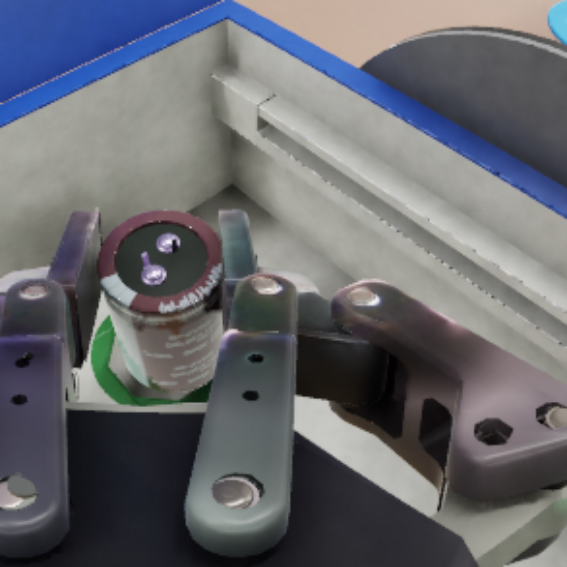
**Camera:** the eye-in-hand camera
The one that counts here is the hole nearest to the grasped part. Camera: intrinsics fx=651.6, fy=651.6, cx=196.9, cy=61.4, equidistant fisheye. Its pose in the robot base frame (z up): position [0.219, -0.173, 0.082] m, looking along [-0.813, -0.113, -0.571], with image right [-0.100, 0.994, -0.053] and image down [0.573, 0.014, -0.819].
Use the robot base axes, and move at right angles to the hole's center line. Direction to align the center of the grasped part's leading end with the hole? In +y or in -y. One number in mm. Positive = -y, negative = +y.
5
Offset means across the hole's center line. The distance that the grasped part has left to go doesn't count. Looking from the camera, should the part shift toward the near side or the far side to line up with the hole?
Far side
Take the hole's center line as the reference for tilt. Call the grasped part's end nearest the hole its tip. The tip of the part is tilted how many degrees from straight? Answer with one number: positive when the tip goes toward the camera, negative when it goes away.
-2°
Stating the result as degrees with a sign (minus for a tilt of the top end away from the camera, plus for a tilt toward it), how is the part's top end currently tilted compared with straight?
+2°
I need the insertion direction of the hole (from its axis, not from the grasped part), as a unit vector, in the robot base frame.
[0.00, 0.00, -1.00]
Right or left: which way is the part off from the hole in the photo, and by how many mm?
Right, 4 mm
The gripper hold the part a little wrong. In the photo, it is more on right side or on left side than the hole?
Right side
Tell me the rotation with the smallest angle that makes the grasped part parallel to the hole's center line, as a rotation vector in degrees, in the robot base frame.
[1, -2, 0]
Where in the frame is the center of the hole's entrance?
(163, 350)
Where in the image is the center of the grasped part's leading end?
(175, 348)
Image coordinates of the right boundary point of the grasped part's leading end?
(227, 338)
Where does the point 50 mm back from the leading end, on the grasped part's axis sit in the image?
(159, 247)
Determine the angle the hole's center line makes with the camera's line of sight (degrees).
30°
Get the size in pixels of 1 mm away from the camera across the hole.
2.8
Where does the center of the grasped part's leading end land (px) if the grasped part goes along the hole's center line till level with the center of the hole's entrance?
(177, 358)
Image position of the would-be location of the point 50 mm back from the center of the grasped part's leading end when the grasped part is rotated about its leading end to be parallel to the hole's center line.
(158, 240)
